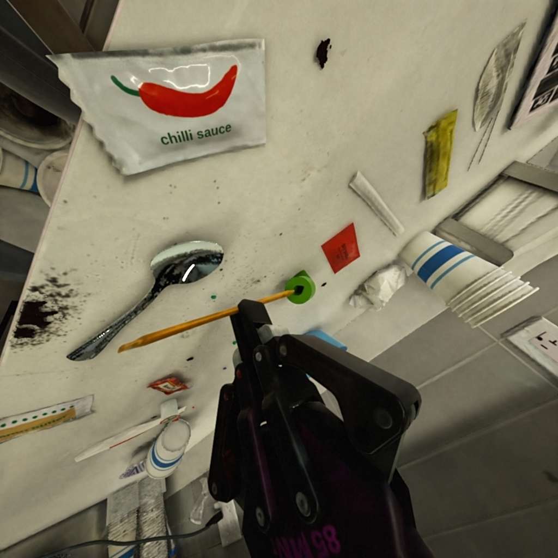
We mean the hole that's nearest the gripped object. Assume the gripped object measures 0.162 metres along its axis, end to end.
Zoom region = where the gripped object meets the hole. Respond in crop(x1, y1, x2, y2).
crop(240, 230, 340, 330)
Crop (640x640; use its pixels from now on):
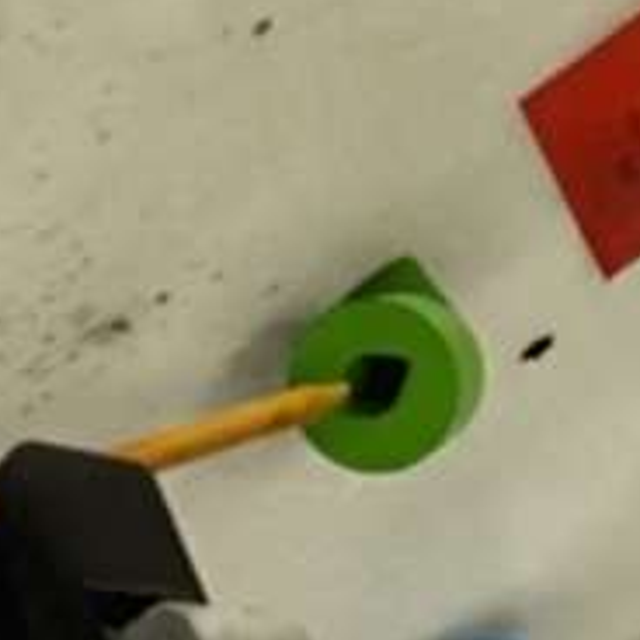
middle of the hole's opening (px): (370, 386)
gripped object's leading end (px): (329, 397)
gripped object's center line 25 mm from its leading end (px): (262, 418)
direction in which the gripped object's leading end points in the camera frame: [0.48, -0.08, 0.87]
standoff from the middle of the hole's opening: 10.7 mm
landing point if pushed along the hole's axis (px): (345, 391)

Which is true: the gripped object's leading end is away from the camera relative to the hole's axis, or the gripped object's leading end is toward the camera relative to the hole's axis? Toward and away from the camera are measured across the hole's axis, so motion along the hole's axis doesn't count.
away

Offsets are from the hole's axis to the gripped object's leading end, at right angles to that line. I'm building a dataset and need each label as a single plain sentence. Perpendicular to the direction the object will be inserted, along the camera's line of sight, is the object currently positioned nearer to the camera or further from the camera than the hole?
It is positioned further from the camera.

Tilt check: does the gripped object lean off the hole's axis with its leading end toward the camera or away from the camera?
toward

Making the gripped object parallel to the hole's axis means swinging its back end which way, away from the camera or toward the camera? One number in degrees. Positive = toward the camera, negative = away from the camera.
10
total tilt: 10 deg
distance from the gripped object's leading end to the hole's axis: 5.1 mm
